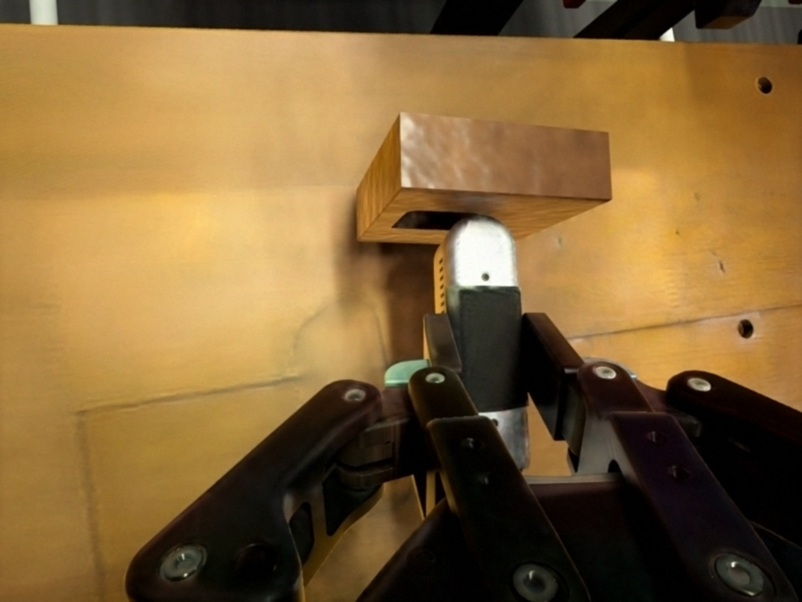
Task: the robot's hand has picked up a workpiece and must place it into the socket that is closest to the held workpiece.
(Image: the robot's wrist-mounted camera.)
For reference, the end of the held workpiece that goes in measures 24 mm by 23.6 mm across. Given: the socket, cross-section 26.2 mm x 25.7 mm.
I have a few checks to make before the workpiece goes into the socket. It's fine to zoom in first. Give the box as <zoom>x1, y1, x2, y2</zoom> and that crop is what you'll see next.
<zoom>320, 200, 610, 490</zoom>
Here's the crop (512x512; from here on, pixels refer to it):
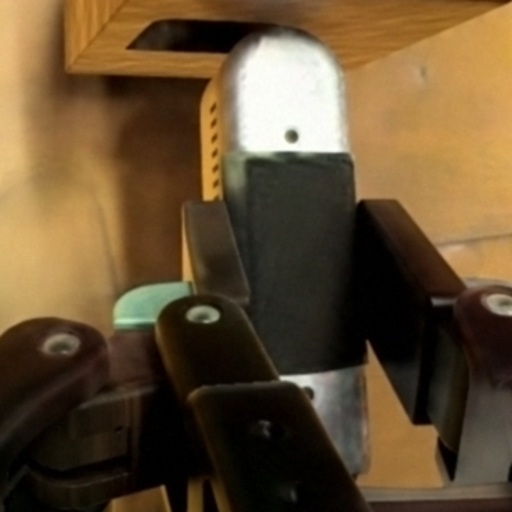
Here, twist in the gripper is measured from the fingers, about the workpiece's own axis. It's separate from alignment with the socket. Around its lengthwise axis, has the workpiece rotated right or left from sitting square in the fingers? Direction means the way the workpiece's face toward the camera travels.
right
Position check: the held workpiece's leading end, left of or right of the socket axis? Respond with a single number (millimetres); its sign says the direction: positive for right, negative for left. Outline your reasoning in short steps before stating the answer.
Leading end at (267, 42), socket at (201, 37)
Gap along the axis ≈ 2.1 mm
Pushed straight in, it lands at (267, 31)
Its miss has a component of 66.1 px right
Scale that way ≈ 5.14 px/mm
Offset = 66.1 / 5.14 = 12.9 mm
Final answer: 12.9
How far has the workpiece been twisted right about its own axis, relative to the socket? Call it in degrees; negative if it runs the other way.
-8
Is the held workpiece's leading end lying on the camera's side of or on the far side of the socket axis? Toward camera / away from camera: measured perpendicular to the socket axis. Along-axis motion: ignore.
camera's side
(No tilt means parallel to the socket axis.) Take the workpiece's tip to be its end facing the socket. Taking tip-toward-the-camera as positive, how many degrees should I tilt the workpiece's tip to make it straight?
5 degrees
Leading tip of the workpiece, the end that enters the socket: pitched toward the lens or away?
Away
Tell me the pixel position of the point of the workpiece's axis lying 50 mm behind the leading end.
(281, 302)
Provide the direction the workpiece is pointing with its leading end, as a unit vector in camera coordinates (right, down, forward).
[-0.03, -0.98, 0.18]
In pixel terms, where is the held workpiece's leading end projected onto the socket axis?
(201, 47)
